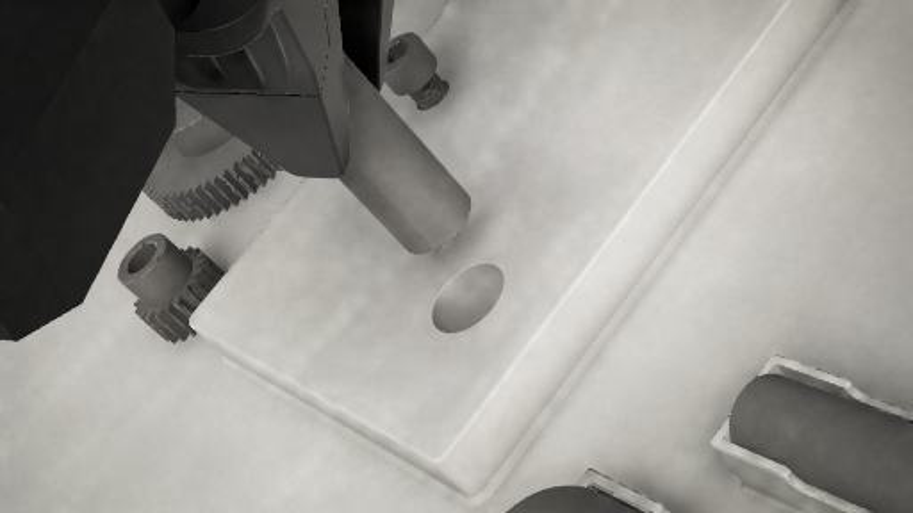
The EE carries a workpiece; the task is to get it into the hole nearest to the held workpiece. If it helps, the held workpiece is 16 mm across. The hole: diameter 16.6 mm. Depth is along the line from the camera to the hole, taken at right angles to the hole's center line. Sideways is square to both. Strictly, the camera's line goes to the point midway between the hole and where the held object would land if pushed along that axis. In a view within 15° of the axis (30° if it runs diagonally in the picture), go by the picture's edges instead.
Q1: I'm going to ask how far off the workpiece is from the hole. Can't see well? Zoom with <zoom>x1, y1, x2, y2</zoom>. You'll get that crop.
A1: <zoom>310, 0, 650, 340</zoom>
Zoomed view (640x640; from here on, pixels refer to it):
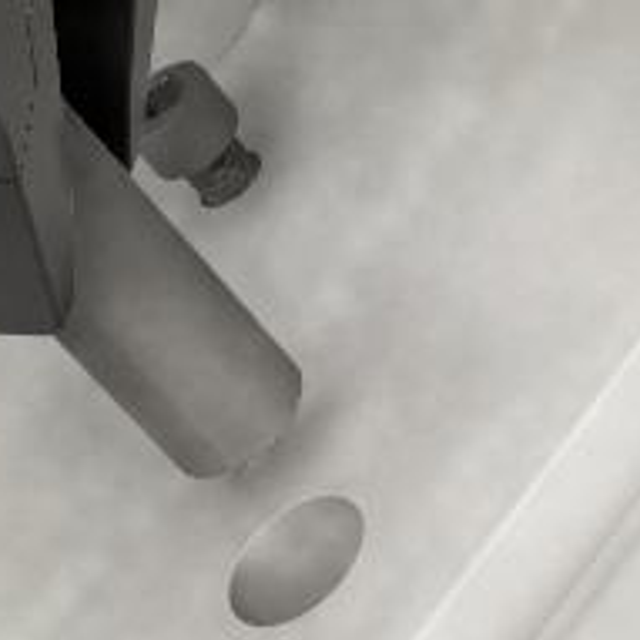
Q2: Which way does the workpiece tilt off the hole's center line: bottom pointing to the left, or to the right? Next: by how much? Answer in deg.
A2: 0°
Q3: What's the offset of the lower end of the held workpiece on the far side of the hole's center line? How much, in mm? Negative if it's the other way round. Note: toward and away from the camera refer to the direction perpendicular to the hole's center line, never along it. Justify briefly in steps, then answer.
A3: Bottom at (239, 418), hole at (294, 559)
Gap along the axis ≈ 16.3 mm
Pushed straight in, it lands at (327, 514)
Its miss has a component of 10.7 px further from the camera
Scale that way ≈ 5.56 px/mm
Offset = 10.7 / 5.56 = 1.9 mm
Answer: 1.9
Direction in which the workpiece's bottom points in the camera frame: [0.55, 0.60, 0.59]
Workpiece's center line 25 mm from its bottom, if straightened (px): (92, 258)
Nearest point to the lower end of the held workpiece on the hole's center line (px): (205, 464)
